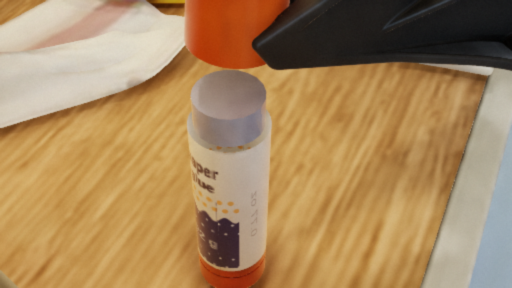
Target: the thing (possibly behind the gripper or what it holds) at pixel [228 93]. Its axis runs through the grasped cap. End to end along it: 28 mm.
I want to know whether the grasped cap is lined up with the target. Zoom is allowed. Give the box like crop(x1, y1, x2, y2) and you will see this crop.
crop(110, 0, 300, 190)
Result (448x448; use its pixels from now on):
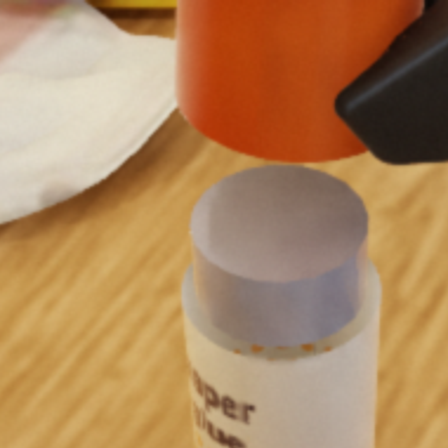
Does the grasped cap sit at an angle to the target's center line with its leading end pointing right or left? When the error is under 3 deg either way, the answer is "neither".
left
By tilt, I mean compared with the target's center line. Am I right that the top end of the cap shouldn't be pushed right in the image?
Yes
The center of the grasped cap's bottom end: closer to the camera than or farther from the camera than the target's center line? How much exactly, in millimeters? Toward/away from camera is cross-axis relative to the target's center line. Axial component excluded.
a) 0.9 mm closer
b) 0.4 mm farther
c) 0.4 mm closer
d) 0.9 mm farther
d
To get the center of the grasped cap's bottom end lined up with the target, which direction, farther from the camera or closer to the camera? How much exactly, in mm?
0.9 mm closer
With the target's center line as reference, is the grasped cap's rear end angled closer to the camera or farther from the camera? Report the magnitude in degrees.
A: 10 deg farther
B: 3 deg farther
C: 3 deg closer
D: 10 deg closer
B
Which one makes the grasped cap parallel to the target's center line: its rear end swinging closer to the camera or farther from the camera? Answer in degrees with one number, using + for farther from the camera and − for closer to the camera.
-3
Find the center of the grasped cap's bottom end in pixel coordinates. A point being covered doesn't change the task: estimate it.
(292, 95)
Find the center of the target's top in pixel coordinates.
(279, 220)
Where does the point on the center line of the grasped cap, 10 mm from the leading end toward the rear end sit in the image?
(298, 18)
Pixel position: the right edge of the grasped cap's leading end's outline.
(408, 101)
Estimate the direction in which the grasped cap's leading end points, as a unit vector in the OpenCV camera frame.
[-0.09, 0.74, 0.67]
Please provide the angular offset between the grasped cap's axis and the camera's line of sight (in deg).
57
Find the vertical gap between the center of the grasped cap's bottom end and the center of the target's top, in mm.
18.1
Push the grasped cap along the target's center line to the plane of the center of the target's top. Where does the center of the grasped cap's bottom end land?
(294, 215)
